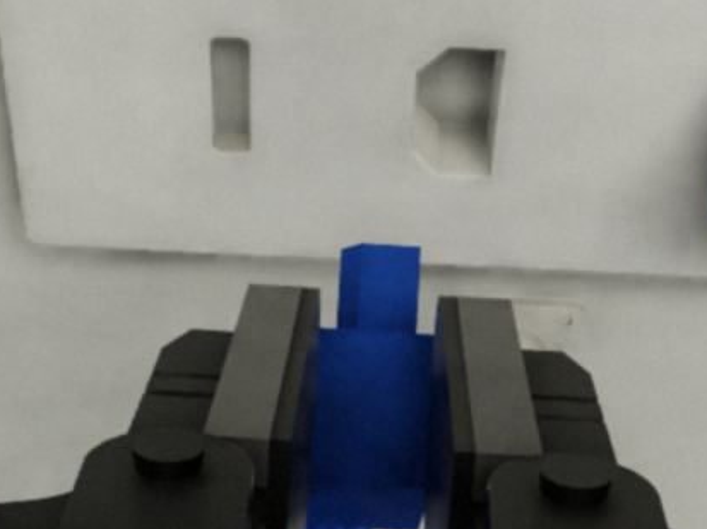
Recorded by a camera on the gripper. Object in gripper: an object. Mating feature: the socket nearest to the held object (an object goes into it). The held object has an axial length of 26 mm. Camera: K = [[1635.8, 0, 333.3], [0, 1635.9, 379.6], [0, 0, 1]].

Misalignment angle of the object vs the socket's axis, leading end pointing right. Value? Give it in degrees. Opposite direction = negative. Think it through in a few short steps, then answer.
Leading end at [378, 272]
20 mm back along its center line: [367, 453]
If it were straight, that would be at [372, 405]
The difference has a component of 6.6 px left
At about 9.88 px/mm, that's 6.6 / 9.88 = 0.7 mm
Its rear end leans asin(0.7 / 20) = 2° that way, so its leading end points right
=> 2
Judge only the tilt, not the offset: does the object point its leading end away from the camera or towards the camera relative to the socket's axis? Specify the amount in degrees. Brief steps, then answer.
If it were straight, the object would be seen about 41° from end-on
It's seen about 70° from end-on
Its rear end leans 70 - 41 = 29° away from the camera, so its leading end points towards the camera
=> 29° towards
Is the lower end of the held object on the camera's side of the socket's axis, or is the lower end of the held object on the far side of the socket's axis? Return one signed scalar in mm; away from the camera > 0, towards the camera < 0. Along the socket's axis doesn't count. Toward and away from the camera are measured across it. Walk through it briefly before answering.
Leading end at [378, 272], socket at [455, 114]
Gap along the axis ≈ 29.9 mm
Pushed straight in, it lands at [384, 109]
Its miss has a component of 5.3 px towards the camera
Scale that way ≈ 6.86 px/mm
Offset = 5.3 / 6.86 = 0.8 mm
=> -0.8
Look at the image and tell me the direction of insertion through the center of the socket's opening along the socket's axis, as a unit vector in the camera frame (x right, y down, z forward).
[0.05, -0.70, 0.71]
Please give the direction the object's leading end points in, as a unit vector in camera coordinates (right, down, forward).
[0.06, -0.96, 0.29]
